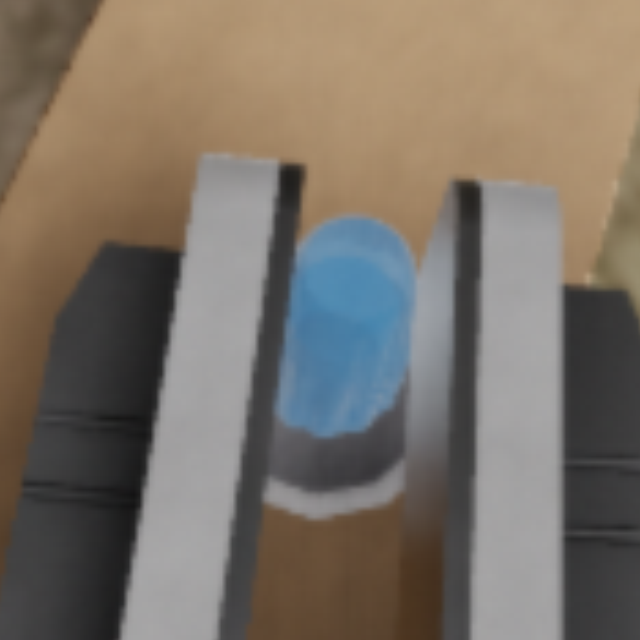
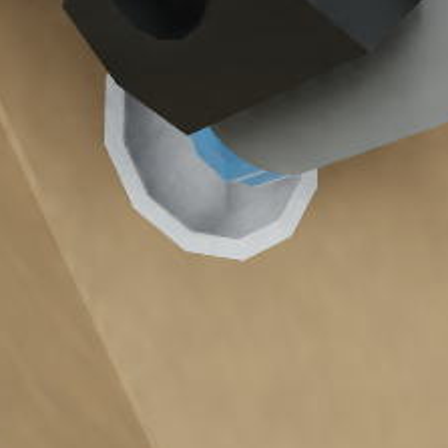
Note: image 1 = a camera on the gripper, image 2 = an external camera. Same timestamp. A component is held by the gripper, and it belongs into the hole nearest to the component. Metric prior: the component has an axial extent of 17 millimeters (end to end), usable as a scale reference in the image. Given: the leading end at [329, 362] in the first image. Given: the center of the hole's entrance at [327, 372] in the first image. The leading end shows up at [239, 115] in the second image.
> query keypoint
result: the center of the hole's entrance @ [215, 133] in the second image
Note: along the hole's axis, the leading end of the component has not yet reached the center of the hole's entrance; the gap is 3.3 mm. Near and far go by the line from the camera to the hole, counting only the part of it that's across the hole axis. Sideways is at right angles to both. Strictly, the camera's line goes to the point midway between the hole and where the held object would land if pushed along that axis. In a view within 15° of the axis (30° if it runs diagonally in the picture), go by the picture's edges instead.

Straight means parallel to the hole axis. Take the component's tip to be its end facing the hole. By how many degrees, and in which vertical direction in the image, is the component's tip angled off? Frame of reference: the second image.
5° up
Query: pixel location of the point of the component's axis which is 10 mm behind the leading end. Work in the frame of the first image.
[345, 308]
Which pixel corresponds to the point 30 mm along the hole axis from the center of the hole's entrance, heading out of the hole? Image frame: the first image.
[366, 230]
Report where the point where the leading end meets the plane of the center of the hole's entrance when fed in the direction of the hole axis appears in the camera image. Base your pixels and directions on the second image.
[214, 130]
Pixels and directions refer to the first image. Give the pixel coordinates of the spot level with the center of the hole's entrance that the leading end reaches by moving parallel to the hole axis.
[326, 376]
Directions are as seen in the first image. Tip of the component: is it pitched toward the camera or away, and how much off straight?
Toward, 5°
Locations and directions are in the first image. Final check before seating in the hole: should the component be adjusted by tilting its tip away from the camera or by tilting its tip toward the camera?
It should be adjusted by tilting its tip 5° away from the camera.
